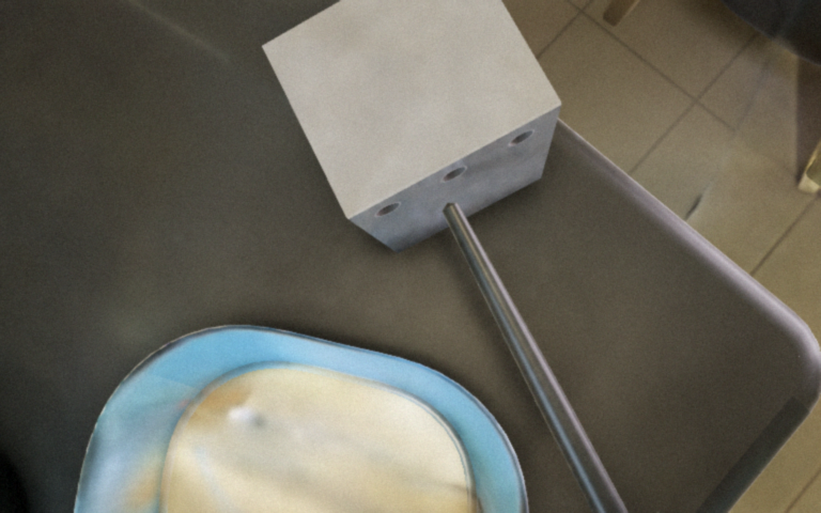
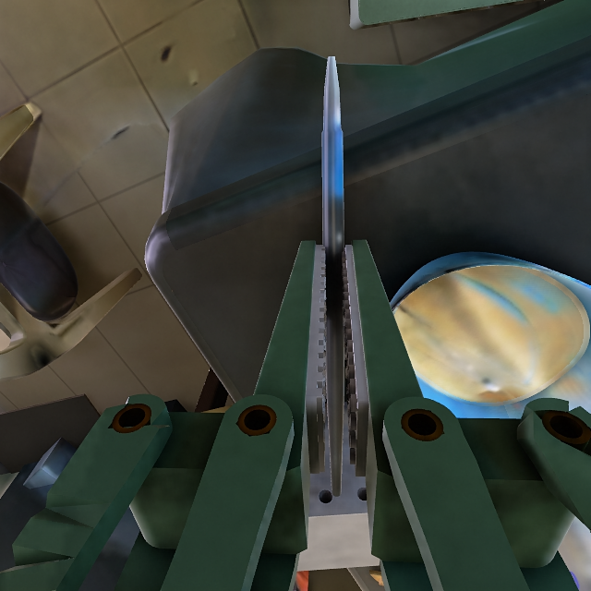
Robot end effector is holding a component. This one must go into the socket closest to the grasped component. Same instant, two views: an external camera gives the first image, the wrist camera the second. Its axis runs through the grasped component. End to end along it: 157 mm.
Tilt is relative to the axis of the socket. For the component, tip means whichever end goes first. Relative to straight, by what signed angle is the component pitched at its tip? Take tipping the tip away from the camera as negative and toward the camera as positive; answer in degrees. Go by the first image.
+10.8°
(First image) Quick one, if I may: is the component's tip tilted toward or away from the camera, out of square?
Toward
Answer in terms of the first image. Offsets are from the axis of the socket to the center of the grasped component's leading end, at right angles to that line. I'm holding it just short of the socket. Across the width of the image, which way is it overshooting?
To the left.
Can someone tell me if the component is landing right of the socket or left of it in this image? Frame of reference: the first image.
It's landing left of it.
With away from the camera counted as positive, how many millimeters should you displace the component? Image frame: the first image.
3 mm
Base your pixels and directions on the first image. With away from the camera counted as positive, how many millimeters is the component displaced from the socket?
-3 mm
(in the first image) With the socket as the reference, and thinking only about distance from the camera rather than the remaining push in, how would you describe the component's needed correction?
Further from the camera
